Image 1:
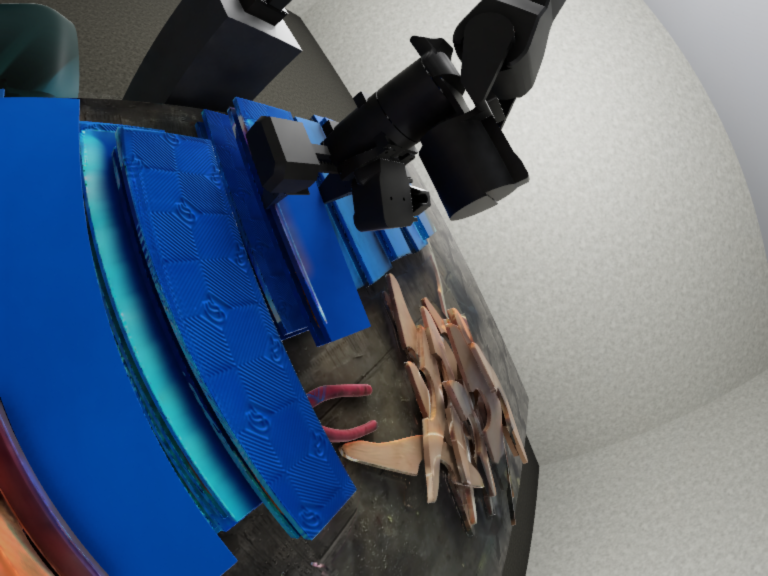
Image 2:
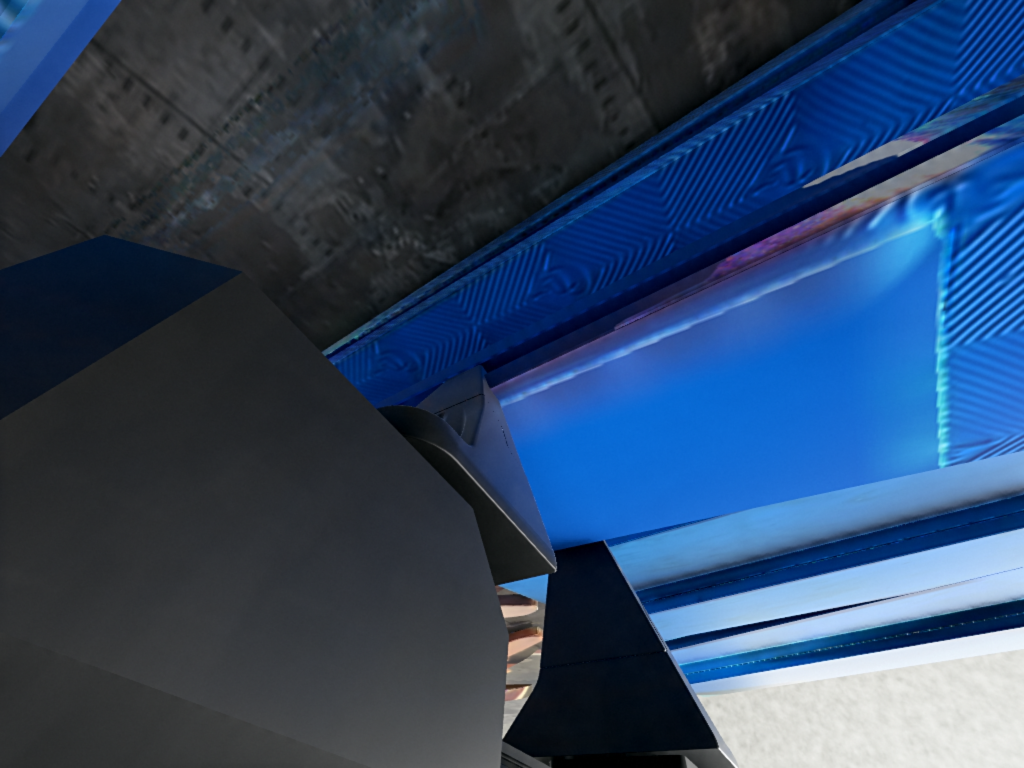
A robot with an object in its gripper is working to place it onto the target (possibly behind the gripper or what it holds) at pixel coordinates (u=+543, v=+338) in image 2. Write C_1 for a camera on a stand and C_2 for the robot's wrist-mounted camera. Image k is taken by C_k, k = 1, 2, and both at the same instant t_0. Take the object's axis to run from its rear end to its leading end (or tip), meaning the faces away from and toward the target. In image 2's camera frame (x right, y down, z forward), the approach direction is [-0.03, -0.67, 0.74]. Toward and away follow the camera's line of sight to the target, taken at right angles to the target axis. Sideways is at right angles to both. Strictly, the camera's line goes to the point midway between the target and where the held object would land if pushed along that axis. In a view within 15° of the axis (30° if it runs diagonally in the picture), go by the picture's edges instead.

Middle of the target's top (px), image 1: (257, 206)
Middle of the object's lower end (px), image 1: (284, 214)
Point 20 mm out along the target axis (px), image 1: (267, 196)
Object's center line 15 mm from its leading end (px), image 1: (292, 207)
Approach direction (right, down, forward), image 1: [-0.78, 0.40, 0.48]
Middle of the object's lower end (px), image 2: (493, 431)
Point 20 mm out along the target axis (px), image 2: (548, 375)
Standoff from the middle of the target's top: 24.9 mm
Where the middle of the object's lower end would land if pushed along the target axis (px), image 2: (493, 383)
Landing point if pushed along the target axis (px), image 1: (270, 226)
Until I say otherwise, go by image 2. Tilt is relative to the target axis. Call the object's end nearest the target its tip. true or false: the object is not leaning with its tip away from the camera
false
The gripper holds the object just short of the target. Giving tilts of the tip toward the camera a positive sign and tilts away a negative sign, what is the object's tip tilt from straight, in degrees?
-5°
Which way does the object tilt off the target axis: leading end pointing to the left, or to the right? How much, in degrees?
5 deg right
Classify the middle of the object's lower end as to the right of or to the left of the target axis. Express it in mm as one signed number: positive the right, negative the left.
-19.7
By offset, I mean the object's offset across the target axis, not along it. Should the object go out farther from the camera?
No
